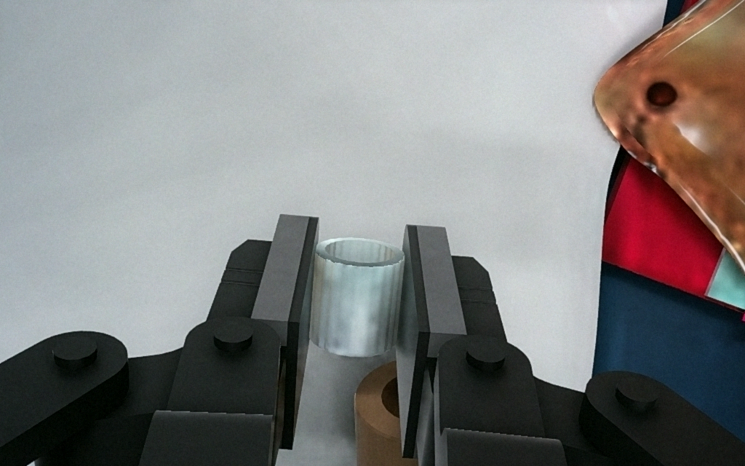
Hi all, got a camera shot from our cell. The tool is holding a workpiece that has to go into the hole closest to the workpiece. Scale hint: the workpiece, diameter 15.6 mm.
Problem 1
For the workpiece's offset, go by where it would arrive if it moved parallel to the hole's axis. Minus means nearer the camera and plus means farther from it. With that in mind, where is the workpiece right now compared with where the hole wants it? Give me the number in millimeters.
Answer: -5 mm

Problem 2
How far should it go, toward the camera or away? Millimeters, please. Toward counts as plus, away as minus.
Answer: -5 mm

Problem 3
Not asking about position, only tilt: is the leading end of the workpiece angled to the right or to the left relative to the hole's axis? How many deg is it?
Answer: 7 deg left

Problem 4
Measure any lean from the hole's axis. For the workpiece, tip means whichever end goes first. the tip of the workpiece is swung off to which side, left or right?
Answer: left

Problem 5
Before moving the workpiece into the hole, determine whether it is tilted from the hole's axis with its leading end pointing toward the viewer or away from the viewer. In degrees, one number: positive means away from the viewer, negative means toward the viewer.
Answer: -9
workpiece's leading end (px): (352, 339)
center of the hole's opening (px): (424, 396)
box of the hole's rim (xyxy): [381, 370, 467, 423]
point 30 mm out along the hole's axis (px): (424, 256)
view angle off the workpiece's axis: 66 deg
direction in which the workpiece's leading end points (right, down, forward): [-0.09, 0.95, 0.29]
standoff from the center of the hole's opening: 16 mm
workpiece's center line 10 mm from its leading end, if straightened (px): (350, 290)
